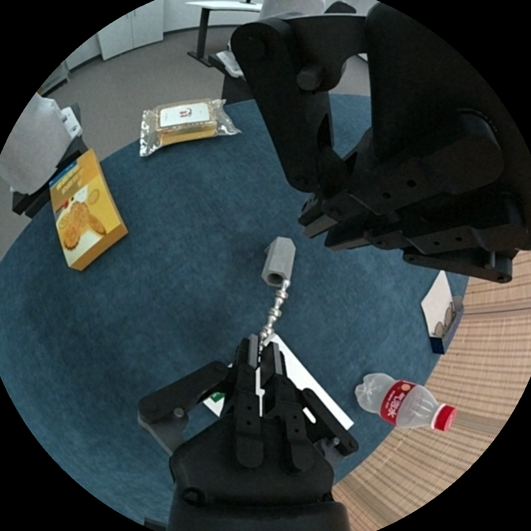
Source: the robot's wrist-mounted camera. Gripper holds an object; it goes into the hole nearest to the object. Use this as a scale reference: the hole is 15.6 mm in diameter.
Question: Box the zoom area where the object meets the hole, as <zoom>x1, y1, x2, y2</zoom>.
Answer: <zoom>240, 250, 340, 350</zoom>
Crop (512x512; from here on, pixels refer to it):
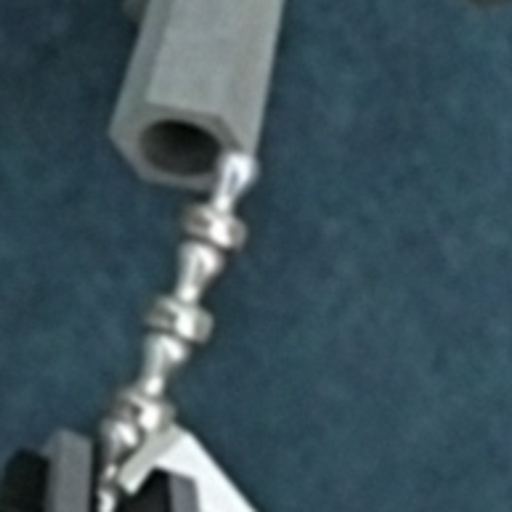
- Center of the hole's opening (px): x=180, y=148
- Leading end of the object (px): x=241, y=154
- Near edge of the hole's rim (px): x=185, y=120
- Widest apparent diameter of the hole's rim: 88 px
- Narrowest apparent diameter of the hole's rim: 55 px
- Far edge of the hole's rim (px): x=175, y=175
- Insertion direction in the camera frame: [0.22, -0.72, 0.66]
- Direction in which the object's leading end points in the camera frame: [0.38, -0.89, 0.25]
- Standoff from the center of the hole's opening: 2.4 mm
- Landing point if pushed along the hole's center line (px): x=243, y=143
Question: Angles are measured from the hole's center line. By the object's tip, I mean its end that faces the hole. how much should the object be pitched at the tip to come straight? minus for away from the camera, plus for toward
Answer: -26°
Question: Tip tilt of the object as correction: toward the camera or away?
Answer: As correction, the tip should be tilted 26° away from the camera.
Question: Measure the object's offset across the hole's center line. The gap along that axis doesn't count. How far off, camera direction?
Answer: 5.2 mm too close to the camera.
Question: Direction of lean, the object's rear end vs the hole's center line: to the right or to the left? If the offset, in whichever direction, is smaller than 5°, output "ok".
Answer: Left
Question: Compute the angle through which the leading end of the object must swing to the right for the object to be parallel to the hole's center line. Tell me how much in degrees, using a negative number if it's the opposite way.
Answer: -9
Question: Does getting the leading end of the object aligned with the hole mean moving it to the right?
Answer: No
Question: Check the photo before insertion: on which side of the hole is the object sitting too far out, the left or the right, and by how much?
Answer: The right, 10.4 mm
